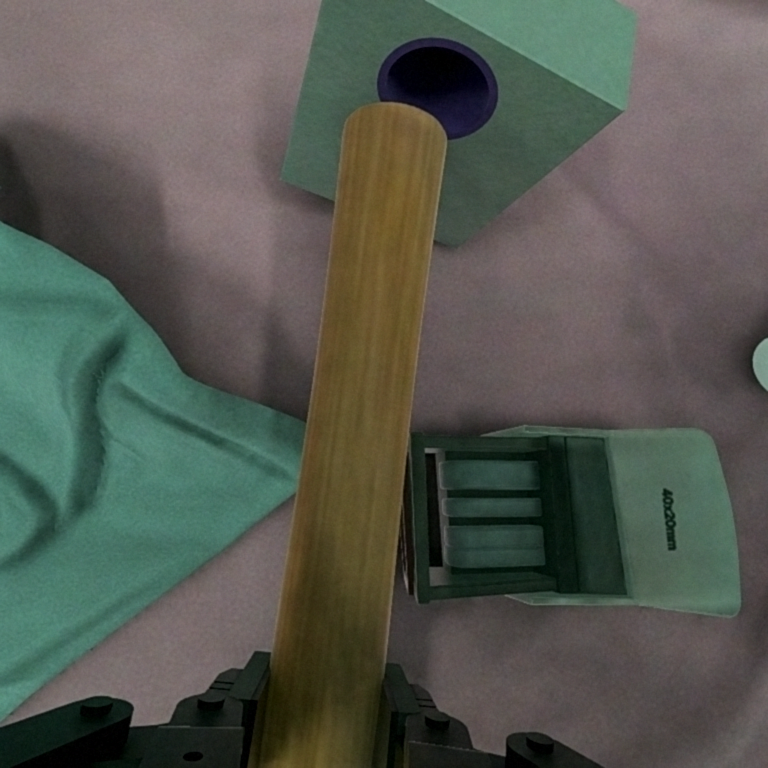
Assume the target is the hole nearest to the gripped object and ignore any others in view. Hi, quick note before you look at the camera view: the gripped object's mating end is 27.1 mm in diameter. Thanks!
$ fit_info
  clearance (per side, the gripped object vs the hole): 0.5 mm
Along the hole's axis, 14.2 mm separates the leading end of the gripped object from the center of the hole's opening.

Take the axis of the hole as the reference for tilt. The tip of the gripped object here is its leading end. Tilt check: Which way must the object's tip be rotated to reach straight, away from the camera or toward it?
The tip must be rotated 10° away from the camera.

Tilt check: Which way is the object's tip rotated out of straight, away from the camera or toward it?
The tip is rotated 10° toward the camera.

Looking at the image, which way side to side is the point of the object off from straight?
Left

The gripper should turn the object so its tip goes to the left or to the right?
So the tip goes to the right.

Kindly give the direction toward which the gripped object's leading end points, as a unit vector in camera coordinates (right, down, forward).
[0.13, -0.99, 0.02]

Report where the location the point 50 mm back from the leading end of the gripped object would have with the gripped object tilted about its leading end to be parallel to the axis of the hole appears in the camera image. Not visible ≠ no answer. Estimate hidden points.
(355, 309)

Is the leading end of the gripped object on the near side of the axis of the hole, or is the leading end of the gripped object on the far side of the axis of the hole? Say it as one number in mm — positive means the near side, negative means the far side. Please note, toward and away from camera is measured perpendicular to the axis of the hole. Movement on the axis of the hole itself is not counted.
+0.5

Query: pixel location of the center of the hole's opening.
(436, 95)

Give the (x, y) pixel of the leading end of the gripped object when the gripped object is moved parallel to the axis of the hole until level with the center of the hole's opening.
(406, 86)

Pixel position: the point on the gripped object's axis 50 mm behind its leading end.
(371, 321)

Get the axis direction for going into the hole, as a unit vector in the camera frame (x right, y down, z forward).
[0.20, -0.96, 0.20]

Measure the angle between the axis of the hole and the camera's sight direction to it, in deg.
46°
